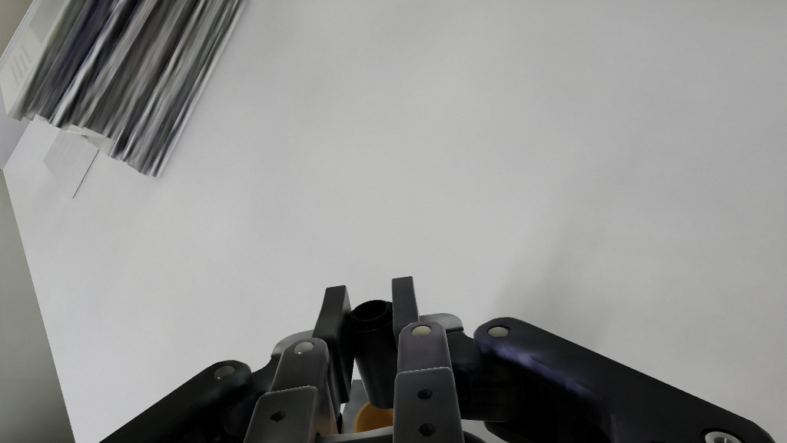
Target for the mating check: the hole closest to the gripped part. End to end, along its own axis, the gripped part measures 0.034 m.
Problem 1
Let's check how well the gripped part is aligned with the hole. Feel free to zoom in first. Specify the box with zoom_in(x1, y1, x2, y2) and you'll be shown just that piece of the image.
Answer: zoom_in(290, 243, 490, 443)
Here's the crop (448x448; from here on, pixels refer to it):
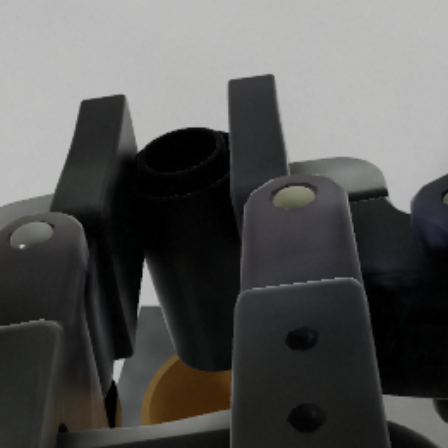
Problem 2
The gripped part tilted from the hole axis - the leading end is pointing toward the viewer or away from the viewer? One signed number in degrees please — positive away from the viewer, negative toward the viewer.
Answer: -11
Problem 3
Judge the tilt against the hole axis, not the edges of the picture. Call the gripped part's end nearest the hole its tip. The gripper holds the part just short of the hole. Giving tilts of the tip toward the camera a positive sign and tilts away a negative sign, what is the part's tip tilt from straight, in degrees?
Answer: +11°
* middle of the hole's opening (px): (213, 400)
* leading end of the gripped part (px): (225, 336)
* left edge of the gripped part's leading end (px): (173, 351)
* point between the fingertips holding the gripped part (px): (187, 145)
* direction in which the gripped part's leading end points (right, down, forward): [0.19, 0.94, 0.30]
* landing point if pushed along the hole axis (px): (240, 394)
